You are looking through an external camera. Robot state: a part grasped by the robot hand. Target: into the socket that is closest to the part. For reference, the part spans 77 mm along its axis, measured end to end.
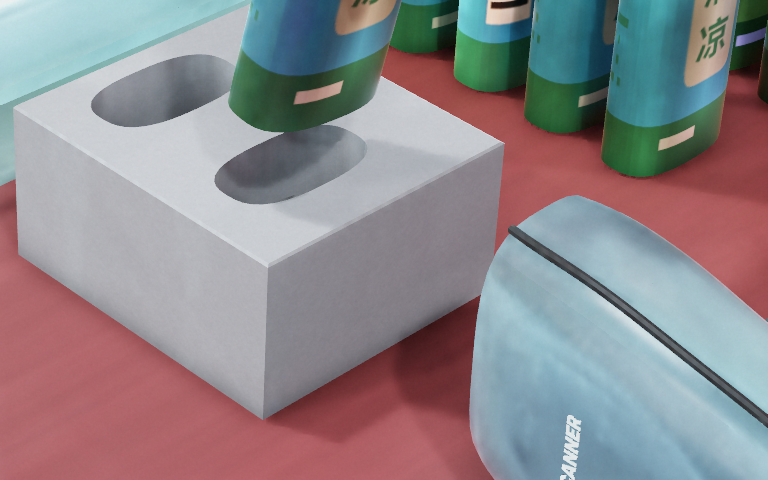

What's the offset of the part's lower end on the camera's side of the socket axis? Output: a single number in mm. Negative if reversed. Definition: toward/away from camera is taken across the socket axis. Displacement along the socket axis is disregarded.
1.9
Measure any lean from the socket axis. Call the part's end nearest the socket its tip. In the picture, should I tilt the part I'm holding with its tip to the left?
No
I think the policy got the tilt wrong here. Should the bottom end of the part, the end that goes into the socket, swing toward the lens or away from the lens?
toward
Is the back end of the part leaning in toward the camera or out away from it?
toward
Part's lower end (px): (303, 94)
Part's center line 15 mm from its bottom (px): (317, 39)
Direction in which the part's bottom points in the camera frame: [-0.23, 0.77, 0.60]
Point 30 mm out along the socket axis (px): (296, 49)
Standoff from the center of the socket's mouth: 19.7 mm
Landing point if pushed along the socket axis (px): (300, 168)
